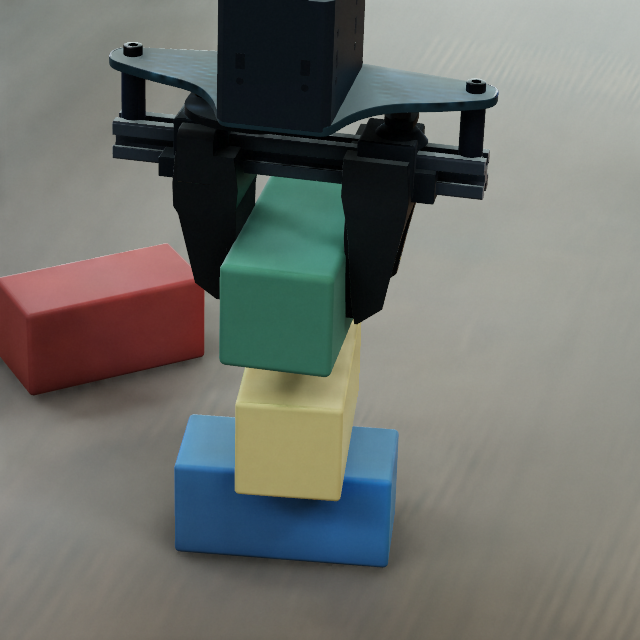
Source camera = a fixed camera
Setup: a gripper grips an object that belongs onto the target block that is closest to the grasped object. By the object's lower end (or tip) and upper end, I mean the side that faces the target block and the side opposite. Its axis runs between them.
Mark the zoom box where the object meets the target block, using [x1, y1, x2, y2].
[170, 160, 470, 460]
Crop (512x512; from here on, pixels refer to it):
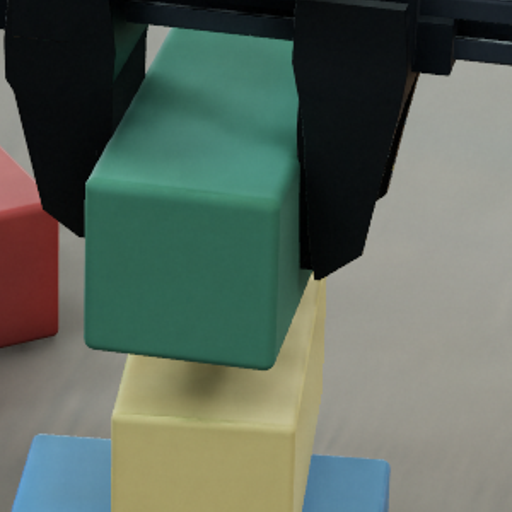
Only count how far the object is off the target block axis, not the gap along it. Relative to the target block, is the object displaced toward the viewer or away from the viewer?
Toward the viewer
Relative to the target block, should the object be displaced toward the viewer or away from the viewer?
Away from the viewer
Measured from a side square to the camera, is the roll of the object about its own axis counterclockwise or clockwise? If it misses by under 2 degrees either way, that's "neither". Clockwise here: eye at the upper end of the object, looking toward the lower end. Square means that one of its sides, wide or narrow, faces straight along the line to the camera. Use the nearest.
clockwise
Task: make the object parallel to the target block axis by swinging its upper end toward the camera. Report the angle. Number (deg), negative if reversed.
0.6
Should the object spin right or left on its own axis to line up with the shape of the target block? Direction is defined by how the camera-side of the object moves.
right
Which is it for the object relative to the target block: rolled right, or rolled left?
left
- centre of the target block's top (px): (224, 326)
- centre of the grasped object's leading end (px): (217, 273)
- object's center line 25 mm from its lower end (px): (221, 133)
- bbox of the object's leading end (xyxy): [81, 180, 344, 376]
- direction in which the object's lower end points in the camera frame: [-0.03, 0.88, 0.47]
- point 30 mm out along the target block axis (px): (227, 162)
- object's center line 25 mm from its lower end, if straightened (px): (221, 134)
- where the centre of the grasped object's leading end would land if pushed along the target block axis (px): (216, 342)
